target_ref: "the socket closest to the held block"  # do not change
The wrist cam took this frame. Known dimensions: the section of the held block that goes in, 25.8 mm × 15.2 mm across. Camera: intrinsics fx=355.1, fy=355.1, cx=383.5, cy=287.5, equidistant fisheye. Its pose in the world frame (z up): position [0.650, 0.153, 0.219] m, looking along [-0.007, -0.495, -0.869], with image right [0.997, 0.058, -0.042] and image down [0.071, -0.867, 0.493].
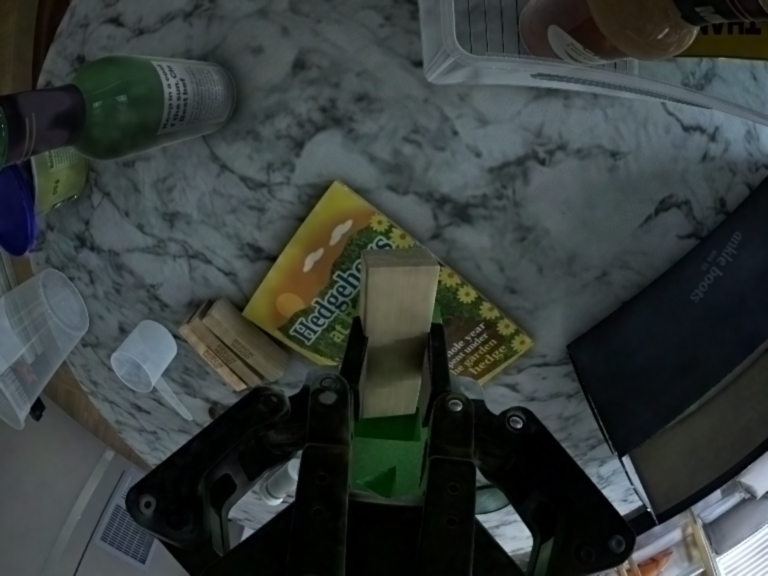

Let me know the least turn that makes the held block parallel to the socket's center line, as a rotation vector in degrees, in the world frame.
[0, 0, -1]

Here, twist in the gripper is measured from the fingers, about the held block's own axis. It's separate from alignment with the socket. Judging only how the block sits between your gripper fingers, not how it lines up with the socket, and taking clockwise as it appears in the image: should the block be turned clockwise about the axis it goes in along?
Yes

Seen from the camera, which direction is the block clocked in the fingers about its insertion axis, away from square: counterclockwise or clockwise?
counterclockwise

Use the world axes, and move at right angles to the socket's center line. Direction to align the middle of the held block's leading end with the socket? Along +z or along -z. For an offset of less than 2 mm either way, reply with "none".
+z

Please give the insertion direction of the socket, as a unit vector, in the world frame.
[0.00, -1.00, 0.00]

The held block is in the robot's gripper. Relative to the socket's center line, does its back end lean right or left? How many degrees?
left, 1°

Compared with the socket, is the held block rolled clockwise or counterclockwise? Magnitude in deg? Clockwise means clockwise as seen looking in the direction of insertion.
counterclockwise, 12°

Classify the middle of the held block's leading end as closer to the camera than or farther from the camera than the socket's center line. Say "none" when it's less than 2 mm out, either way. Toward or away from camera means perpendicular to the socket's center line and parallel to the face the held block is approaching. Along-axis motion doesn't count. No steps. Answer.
farther

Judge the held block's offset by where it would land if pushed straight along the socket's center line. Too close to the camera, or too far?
Too far.

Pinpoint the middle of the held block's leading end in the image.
(385,405)

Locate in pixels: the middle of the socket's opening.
(385,421)

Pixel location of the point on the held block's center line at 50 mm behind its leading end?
(391,318)

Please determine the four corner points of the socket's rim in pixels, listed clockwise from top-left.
(353,402), (419,406), (420,441), (348,436)

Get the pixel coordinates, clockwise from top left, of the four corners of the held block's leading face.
(357,396), (408,391), (415,414), (360,419)

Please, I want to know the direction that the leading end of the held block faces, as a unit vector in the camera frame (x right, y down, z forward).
[-0.04, 0.87, 0.50]

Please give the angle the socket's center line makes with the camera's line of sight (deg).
39°

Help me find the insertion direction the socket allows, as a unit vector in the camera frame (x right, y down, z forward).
[-0.06, 0.87, 0.49]

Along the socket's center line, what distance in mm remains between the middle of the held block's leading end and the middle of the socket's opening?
0.5 mm

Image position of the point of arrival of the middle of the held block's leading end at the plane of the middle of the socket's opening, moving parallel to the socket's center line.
(385,406)

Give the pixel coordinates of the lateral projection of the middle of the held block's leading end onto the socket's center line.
(385,421)

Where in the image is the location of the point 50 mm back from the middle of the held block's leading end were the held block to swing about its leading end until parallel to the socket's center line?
(393,318)

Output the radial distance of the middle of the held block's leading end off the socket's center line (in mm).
9.6 mm
